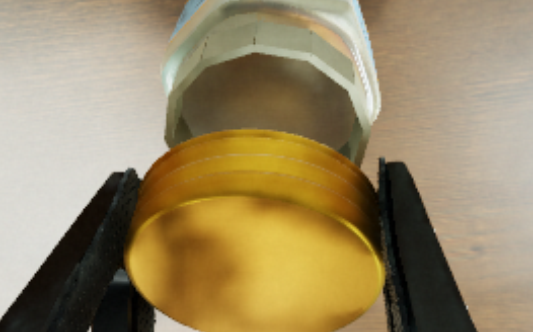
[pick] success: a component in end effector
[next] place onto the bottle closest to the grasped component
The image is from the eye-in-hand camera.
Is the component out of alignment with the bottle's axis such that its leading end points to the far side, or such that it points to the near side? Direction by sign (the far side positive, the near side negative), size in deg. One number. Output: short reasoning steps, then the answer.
If it were straight, the component would be seen about 46° from end-on
It's seen about 53° from end-on
Its tail end leans 53 - 46 = 7° to the far side, so its leading end points to the near side
Answer: -7
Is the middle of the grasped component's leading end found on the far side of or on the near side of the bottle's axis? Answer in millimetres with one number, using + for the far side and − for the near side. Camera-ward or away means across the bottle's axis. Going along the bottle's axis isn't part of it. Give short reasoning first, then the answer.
Leading end at x=259, y=215, bottle at x=266, y=135
Gap along the axis ≈ 6.9 mm
Pushed straight on, it lands at x=261, y=186
Its miss has a component of 51.8 px to the far side
Scale that way ≈ 4.45 px/mm
Offset = 51.8 / 4.45 = 11.6 mm
Answer: 11.6
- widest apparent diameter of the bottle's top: 206 px
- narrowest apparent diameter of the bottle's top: 164 px
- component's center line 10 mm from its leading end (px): x=253, y=269
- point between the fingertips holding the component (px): x=261, y=186
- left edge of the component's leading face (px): x=138, y=203
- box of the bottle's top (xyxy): [164, 45, 370, 211]
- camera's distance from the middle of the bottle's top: 9.8 cm
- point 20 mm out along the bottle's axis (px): x=257, y=225
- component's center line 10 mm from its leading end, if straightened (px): x=254, y=264
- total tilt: 7°
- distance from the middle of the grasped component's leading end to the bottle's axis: 11.6 mm
